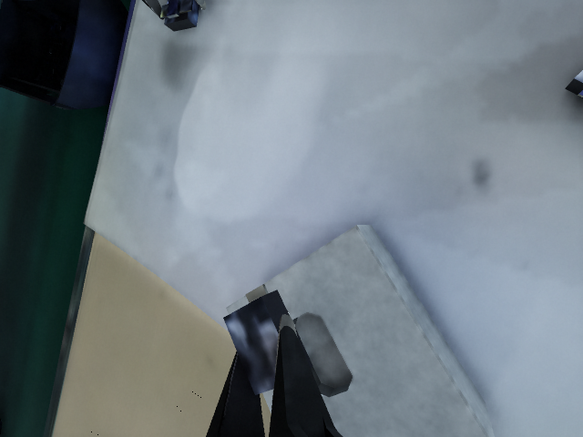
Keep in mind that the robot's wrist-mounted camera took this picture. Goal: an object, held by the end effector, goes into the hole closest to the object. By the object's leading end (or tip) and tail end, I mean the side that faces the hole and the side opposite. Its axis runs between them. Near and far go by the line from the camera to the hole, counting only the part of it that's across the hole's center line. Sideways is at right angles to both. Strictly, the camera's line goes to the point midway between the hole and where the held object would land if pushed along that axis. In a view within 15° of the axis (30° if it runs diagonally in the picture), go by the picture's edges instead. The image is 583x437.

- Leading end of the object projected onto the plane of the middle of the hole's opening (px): (314, 308)
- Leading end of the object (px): (279, 331)
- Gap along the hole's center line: 30.8 mm
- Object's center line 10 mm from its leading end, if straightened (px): (263, 342)
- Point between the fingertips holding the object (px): (266, 325)
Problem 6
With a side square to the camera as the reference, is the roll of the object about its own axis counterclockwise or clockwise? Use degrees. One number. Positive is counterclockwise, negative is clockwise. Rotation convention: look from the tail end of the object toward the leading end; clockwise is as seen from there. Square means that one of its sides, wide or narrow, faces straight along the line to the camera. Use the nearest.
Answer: -7
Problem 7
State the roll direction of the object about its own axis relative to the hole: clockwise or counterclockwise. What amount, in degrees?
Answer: 2 degrees clockwise
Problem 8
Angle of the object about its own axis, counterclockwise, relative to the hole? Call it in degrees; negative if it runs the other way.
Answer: -2
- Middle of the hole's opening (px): (317, 353)
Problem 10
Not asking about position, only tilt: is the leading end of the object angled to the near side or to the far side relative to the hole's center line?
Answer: Near side
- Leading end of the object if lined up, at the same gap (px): (283, 389)
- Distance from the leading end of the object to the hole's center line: 19.8 mm
